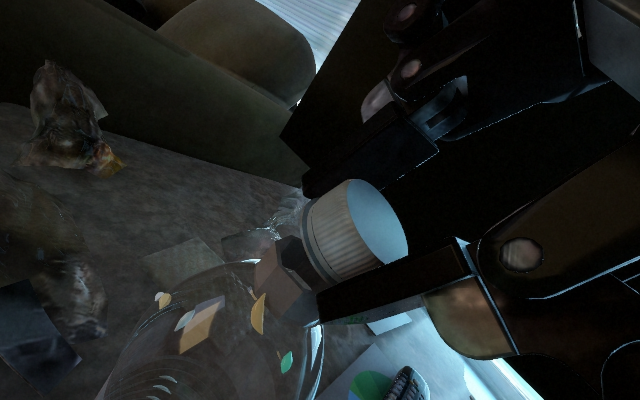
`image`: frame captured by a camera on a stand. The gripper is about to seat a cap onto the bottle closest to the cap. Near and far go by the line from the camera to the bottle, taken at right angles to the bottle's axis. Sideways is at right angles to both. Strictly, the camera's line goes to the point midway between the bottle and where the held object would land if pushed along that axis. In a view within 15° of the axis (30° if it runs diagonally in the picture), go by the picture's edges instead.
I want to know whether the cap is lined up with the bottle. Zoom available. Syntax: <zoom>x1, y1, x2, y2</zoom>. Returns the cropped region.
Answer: <zoom>240, 170, 430, 360</zoom>
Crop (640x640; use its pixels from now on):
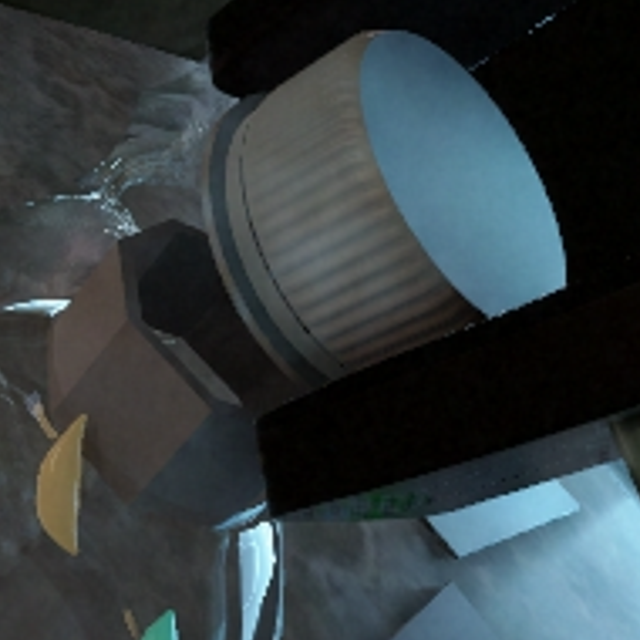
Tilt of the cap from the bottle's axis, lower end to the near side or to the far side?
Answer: Far side
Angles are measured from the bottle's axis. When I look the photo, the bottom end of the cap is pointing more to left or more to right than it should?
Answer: left
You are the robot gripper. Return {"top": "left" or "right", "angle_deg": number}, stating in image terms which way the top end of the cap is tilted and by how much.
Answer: {"top": "right", "angle_deg": 17}
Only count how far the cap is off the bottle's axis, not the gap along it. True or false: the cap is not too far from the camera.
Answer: False
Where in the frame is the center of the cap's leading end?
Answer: (327, 247)
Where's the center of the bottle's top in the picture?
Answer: (234, 319)
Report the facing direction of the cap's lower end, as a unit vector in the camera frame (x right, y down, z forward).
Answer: [-0.70, 0.48, 0.53]
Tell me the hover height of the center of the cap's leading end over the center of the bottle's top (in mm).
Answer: 8.2 mm
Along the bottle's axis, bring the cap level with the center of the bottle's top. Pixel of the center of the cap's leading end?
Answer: (274, 309)
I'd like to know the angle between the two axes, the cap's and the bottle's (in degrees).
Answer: 21°
